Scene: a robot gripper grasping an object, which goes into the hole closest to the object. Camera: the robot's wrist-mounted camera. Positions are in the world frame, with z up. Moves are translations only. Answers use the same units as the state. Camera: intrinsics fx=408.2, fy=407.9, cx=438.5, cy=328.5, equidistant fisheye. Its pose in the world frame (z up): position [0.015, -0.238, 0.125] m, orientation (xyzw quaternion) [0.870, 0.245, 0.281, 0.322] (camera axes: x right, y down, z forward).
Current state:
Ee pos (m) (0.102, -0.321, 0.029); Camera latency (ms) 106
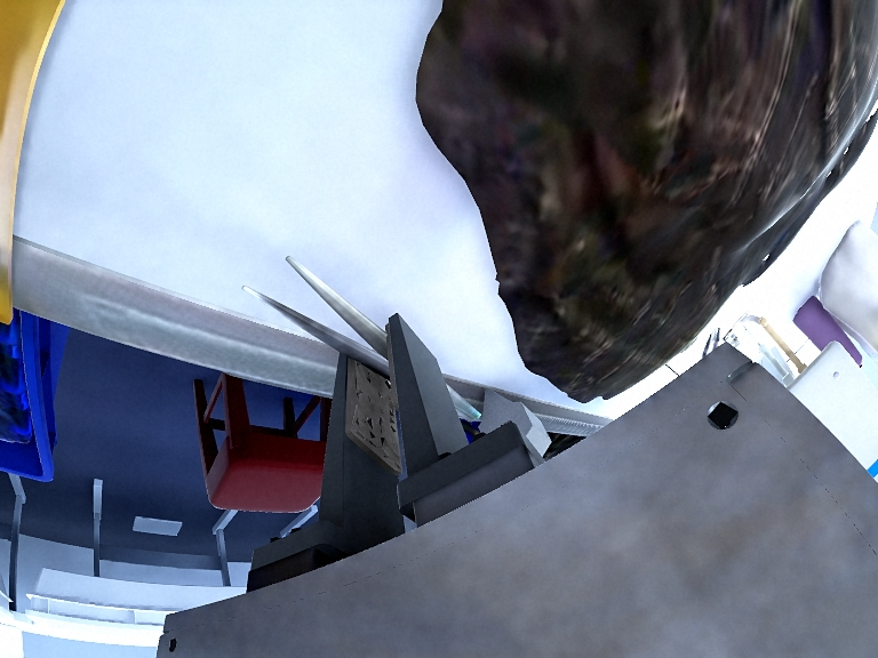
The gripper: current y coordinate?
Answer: -0.321 m
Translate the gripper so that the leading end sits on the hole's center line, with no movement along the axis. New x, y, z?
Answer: (0.104, -0.314, 0.031)
